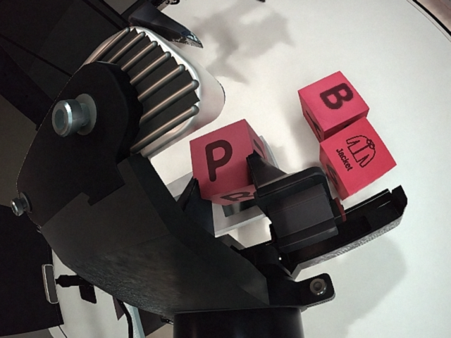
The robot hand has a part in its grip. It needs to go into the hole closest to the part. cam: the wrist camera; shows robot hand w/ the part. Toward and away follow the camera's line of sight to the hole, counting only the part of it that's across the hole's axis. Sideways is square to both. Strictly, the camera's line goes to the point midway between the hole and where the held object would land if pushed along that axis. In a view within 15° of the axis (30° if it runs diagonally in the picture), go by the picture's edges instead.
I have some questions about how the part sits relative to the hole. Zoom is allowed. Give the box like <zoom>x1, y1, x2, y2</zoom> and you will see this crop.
<zoom>160, 100, 300, 240</zoom>
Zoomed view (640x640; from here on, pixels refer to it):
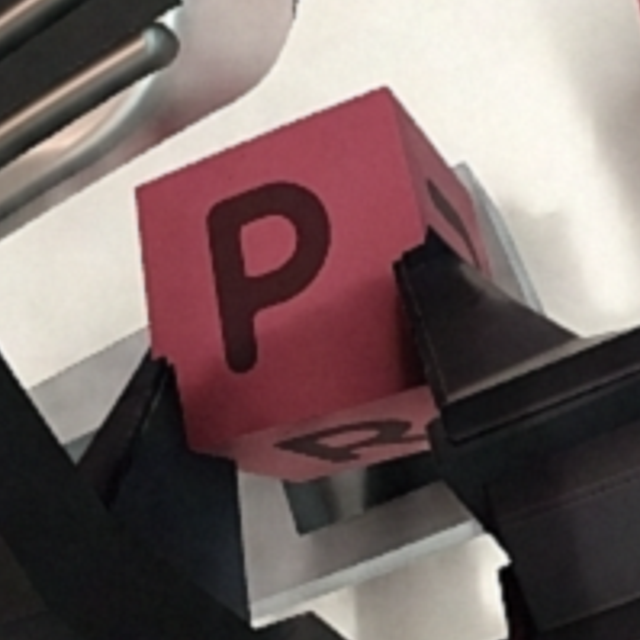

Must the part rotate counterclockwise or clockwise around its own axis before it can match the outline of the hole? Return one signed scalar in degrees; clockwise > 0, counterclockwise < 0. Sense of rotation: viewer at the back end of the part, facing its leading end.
-9

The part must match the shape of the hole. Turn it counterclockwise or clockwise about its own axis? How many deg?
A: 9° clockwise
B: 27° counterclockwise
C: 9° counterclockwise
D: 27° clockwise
C

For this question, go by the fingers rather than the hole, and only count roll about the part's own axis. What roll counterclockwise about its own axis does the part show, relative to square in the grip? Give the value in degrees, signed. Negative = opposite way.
-8

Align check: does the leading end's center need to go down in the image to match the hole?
yes

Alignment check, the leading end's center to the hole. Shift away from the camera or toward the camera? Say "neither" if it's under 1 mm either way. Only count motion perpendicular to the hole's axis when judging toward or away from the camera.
away

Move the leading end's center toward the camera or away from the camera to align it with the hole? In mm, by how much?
3 mm away

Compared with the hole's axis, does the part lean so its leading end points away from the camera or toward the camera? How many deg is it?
0°

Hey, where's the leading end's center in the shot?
(385, 338)

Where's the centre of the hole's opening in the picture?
(365, 383)

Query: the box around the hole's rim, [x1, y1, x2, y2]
[234, 230, 518, 537]

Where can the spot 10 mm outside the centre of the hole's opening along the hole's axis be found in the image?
(348, 374)

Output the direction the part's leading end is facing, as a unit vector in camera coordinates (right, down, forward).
[0.43, 0.24, 0.87]

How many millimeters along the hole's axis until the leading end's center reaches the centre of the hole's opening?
9 mm

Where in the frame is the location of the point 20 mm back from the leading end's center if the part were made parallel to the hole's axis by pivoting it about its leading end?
(347, 314)

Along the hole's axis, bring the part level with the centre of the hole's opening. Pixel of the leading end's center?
(399, 347)
